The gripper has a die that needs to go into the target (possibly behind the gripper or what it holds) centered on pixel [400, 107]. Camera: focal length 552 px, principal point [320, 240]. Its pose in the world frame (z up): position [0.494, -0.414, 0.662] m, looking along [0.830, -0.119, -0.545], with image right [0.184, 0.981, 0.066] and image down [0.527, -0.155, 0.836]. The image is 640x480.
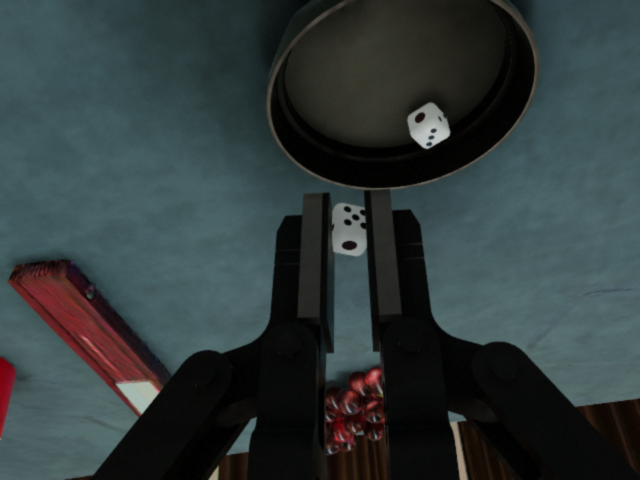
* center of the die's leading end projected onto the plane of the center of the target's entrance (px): [338, 126]
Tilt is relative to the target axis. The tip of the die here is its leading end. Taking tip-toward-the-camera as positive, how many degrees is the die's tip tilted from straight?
-6 degrees
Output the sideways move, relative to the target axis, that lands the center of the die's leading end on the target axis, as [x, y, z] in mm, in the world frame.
[-3.7, 20.0, 0.0]
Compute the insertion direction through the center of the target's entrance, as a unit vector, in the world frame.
[0.00, 0.00, -1.00]
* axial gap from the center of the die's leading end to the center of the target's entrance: 34.3 mm
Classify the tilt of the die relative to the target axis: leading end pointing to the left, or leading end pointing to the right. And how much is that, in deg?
right, 4°
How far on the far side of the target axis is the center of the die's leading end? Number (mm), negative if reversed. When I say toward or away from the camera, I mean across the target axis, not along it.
3.6
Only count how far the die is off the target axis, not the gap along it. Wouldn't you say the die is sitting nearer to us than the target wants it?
No
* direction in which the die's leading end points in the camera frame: [0.02, -0.79, 0.62]
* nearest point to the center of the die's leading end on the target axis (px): [418, 195]
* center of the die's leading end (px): [348, 214]
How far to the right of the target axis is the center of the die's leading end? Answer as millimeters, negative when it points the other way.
-20.0
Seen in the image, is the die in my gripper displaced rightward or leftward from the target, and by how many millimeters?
Leftward, 20.0 mm
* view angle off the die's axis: 49°
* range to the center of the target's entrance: 17.7 cm
